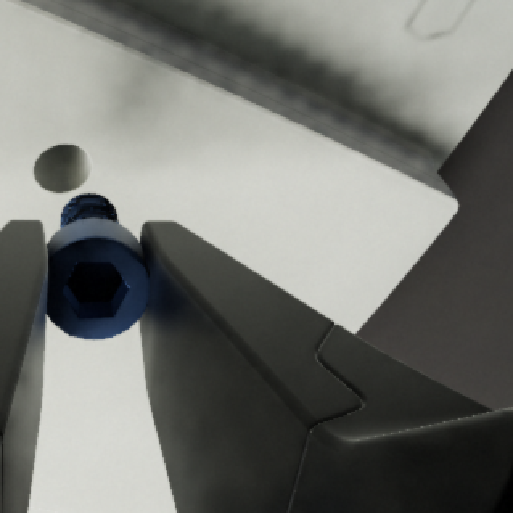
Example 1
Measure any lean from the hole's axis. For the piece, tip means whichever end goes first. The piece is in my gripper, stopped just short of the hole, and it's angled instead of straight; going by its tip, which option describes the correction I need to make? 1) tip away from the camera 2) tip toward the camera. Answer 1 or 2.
2
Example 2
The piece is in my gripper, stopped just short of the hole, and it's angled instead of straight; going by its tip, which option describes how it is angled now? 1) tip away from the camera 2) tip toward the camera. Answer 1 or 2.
1
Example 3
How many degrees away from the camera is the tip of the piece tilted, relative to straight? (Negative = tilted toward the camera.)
22°
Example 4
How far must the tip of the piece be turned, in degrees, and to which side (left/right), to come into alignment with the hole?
3 degrees, left
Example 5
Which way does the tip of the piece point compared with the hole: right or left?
Right
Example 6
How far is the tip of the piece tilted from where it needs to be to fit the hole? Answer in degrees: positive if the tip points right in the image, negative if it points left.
+3°
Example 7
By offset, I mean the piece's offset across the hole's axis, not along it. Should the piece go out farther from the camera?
Yes
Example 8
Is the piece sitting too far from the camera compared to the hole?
No
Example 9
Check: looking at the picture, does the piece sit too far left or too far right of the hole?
Too far right
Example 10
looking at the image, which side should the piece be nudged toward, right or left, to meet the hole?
left
